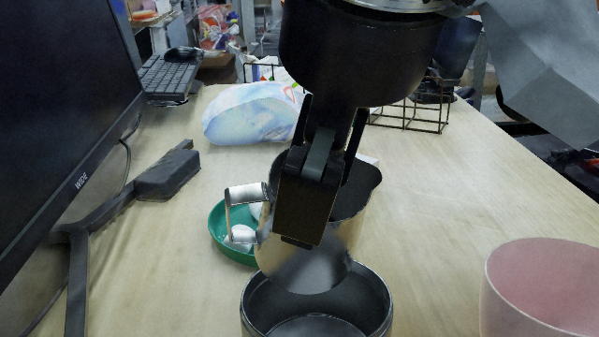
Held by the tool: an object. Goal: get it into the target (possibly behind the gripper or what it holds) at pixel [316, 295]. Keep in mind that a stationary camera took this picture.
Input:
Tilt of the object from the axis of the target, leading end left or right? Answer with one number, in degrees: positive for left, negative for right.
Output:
8

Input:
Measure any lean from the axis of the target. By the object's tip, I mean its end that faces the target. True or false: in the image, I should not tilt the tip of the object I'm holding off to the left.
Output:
True

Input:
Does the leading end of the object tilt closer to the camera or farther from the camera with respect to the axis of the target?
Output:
farther

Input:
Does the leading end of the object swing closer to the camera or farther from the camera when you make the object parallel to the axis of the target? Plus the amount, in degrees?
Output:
closer, 25 degrees

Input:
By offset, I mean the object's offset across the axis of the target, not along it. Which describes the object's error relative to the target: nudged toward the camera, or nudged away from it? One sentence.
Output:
It's nudged away from the camera.

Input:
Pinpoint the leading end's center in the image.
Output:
(304, 248)

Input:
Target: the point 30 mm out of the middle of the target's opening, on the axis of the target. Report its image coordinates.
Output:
(315, 261)

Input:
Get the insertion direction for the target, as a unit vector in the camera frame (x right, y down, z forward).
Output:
[0.02, 0.91, 0.41]

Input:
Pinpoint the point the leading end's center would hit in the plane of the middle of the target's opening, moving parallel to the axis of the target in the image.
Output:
(304, 271)
